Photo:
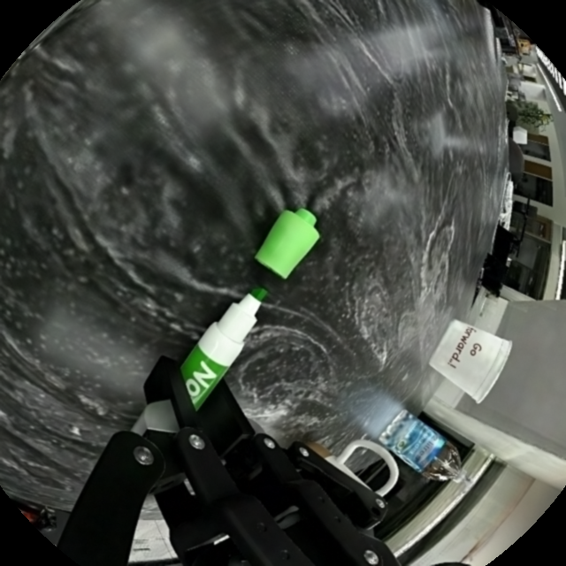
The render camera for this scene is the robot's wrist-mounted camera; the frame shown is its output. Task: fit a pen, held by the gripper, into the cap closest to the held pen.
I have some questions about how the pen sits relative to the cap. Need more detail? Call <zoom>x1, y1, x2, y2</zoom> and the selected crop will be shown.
<zoom>200, 240, 320, 360</zoom>
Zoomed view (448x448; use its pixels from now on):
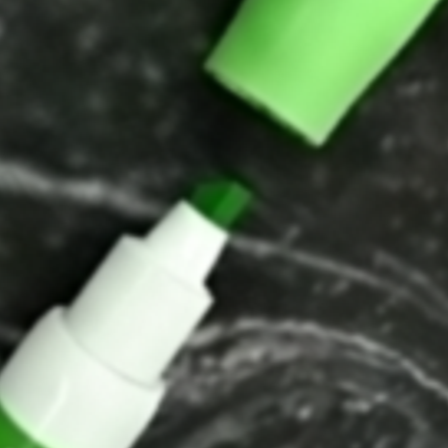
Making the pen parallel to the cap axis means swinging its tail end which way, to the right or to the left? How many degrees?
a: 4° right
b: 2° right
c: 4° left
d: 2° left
b
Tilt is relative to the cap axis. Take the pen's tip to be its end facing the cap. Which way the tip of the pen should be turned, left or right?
It should be turned to the left.
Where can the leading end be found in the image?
(237, 183)
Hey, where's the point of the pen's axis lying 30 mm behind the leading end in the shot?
(78, 400)
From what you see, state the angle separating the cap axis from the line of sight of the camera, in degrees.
87°
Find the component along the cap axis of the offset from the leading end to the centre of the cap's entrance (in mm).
8.3 mm
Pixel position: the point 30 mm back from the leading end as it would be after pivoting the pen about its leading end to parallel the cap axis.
(87, 403)
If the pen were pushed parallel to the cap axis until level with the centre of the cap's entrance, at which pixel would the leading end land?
(280, 120)
